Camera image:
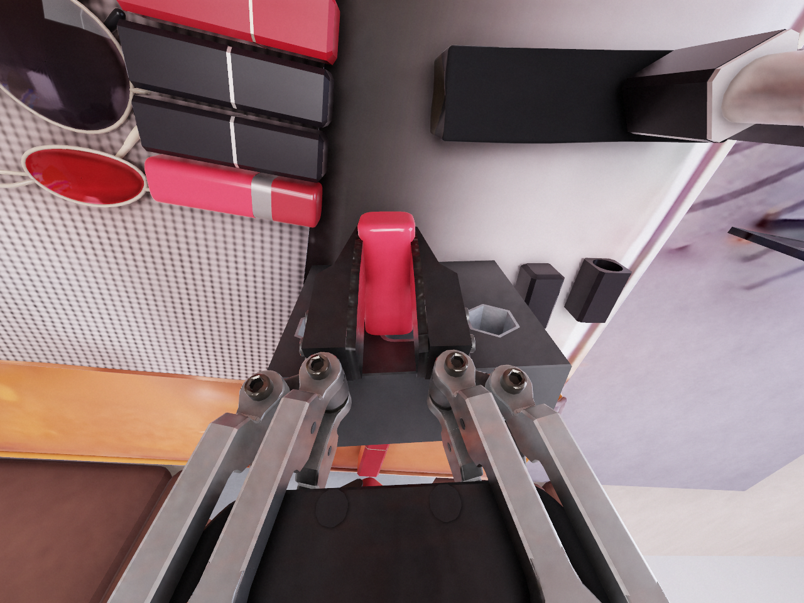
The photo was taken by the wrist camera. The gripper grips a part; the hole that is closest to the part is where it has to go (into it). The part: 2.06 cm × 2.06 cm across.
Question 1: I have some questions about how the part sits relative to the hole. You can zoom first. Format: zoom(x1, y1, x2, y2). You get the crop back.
zoom(280, 180, 470, 370)
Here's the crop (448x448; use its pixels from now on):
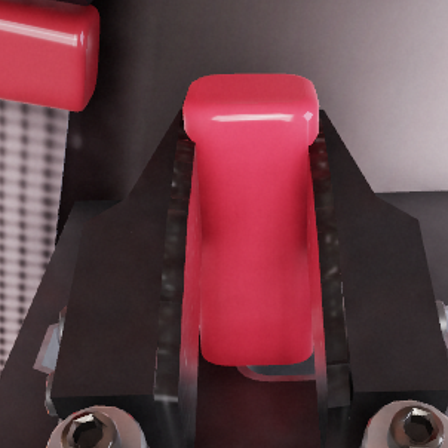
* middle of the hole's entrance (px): [301, 336]
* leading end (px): [257, 332]
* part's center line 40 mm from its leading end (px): [252, 125]
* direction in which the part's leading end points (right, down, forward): [0.00, 0.86, 0.51]
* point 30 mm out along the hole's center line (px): [303, 195]
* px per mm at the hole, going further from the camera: 3.1
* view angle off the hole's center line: 53°
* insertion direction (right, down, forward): [0.00, 0.84, 0.55]
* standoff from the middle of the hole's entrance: 2.7 mm
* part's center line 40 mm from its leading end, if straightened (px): [250, 128]
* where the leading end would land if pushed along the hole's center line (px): [258, 343]

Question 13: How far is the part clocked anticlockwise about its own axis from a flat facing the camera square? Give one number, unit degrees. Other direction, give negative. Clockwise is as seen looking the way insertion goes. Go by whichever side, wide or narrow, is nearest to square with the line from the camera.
-1

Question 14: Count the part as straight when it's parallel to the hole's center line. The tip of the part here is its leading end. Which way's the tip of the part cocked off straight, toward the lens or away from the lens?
Toward

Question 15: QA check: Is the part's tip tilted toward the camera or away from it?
The tip is tilted 2° toward the camera.

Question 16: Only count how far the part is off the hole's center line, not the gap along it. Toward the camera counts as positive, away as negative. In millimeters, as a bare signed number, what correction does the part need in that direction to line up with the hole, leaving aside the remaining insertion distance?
-2.1

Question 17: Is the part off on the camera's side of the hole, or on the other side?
the camera's side

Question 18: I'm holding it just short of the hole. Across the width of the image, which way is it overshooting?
To the left.

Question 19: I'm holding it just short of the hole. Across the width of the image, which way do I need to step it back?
To the right.

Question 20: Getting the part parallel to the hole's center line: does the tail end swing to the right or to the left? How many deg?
0°

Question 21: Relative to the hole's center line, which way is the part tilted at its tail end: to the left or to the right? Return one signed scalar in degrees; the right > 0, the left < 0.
0

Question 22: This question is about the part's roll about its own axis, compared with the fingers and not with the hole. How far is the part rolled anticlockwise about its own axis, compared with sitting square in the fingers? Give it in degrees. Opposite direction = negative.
-1
